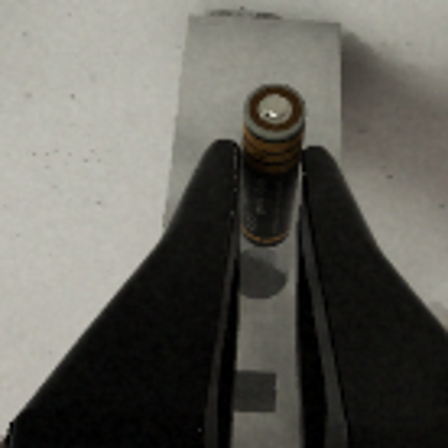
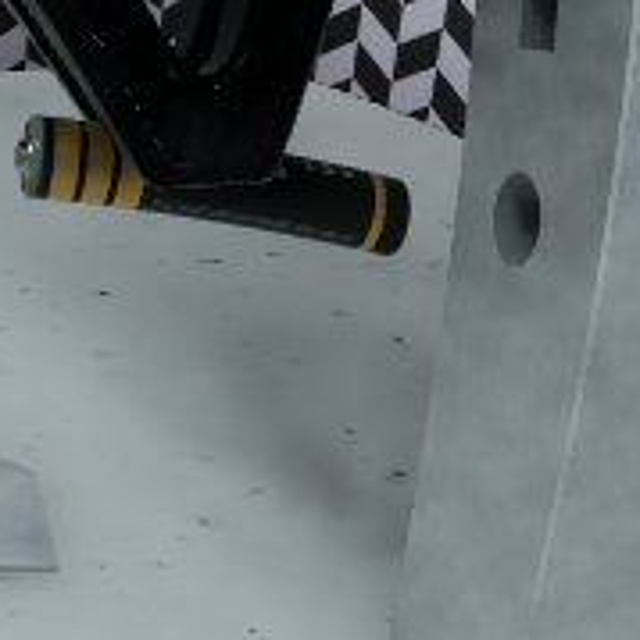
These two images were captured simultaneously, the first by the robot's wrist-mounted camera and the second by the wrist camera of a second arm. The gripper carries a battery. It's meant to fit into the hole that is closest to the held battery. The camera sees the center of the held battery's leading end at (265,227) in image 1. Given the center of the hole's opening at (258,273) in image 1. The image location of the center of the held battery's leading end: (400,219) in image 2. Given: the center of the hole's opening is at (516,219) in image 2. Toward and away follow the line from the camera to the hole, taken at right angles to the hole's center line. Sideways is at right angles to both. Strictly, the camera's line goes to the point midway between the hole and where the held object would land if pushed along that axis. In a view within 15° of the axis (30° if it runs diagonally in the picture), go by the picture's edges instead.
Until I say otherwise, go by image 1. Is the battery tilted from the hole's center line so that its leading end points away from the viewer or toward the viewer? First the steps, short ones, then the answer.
If it were straight, the battery would be seen about 31° from end-on
It's seen about 26° from end-on
Its back end leans 31 - 26 = 5° toward the viewer, so its leading end points away from the viewer
Final answer: Away
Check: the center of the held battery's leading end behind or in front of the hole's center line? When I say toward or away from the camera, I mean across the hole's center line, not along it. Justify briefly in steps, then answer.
Image 1: leading end at (265,227), hole at (258,273)
Image 2: leading end at (400,219), hole at (516,219)
Let g be the gap along the axis, d the offset away from image 1's camera, and s the offset to the right in image 1
s ≈ 0.9 mm
In image 1 it looks 9.0 mm out along the axis: 0.47 g + 0.88 d = 9.0
In image 2 it looks 13.1 mm out along the axis: 0.89 g + 0.04 d + 0.45 s = 13.1
Solving: g = 14.1 mm, d = 2.7 mm
Final answer: Behind
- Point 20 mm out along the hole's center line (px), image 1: (260,222)
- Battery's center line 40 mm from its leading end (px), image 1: (274,117)
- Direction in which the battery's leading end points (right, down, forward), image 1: [-0.09, 0.62, 0.78]
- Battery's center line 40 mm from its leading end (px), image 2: (50,159)
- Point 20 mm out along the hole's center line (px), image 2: (356,192)
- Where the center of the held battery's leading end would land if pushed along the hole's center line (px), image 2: (510,238)
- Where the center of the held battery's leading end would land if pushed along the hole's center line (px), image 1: (263,261)
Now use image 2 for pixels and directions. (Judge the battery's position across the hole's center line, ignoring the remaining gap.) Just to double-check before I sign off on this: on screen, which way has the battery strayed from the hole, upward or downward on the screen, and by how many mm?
Downward, 2.6 mm
